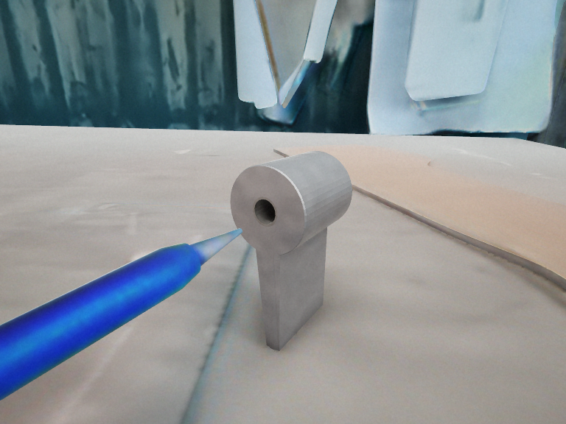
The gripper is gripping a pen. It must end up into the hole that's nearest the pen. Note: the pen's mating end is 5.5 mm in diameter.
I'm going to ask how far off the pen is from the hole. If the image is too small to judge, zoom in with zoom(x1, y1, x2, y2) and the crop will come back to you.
zoom(150, 120, 310, 280)
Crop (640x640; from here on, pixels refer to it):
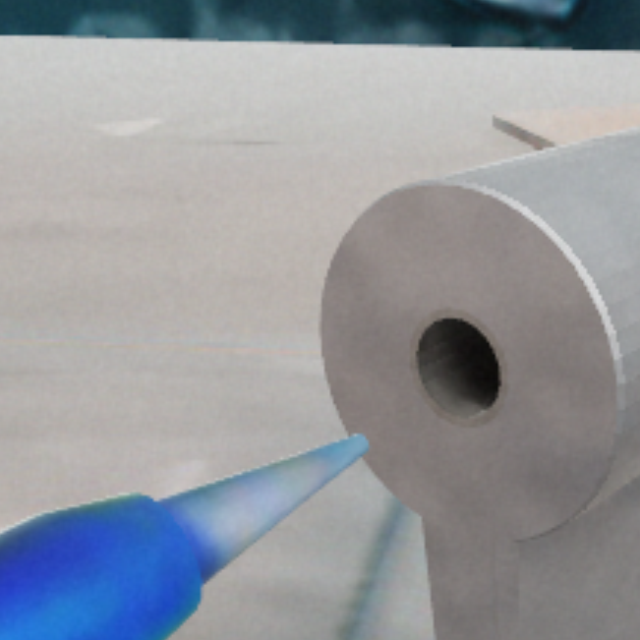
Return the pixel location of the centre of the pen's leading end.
(361, 443)
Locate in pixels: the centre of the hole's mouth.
(457, 368)
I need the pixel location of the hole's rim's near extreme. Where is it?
(494, 351)
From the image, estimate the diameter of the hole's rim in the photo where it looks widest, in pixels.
104
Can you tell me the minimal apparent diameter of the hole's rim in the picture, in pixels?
78
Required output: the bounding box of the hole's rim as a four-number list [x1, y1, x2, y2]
[416, 317, 500, 418]
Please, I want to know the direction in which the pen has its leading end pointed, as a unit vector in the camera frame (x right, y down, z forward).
[0.62, -0.35, 0.71]
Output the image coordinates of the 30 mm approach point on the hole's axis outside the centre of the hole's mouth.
(171, 497)
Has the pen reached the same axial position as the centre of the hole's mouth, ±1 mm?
no
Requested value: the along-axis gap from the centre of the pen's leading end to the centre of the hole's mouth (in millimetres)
12.3
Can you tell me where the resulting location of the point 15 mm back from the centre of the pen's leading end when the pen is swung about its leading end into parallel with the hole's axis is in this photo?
(209, 516)
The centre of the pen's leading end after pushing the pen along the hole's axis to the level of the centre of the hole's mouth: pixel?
(461, 395)
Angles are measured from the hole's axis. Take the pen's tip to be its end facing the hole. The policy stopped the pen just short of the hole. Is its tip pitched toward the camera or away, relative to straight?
Its tip is pitched toward the camera.
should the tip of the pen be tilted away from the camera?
yes
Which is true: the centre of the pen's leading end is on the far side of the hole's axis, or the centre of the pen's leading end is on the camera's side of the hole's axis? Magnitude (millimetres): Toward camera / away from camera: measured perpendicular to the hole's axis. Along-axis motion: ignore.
0.9 mm to the far side
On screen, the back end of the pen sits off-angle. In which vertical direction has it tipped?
Down
